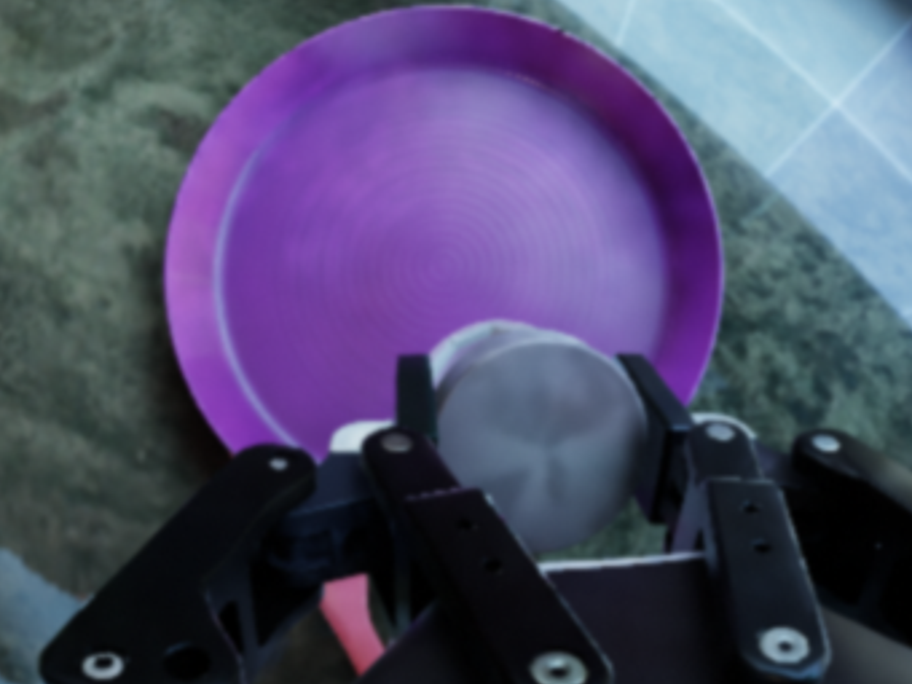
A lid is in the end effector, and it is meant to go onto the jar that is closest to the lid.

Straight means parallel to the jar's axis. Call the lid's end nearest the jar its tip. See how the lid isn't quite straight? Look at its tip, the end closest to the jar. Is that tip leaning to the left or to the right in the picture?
Left
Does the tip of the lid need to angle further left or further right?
Further right
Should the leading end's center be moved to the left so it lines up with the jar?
Yes
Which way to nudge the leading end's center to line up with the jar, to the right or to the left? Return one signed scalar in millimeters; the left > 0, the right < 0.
4.6
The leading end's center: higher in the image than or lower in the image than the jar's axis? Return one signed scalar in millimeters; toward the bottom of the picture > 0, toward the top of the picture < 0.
6.1
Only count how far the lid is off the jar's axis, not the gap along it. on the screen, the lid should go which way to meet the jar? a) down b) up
b
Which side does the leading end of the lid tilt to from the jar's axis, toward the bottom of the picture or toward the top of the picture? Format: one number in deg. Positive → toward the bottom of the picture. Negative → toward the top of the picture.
-17
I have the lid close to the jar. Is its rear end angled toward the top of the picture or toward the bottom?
Bottom
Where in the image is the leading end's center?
(528, 431)
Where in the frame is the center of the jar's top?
(503, 405)
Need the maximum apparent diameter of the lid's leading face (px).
206
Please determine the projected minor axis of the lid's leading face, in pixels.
194
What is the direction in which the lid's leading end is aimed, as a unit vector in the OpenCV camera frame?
[0.00, -0.09, 1.00]
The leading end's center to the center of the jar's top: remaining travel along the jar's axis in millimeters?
Unclear from nearly end-on: about 1 to 19 mm. A look from the side would settle it.
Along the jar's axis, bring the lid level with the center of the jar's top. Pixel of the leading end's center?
(525, 433)
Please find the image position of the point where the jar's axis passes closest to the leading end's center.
(505, 402)
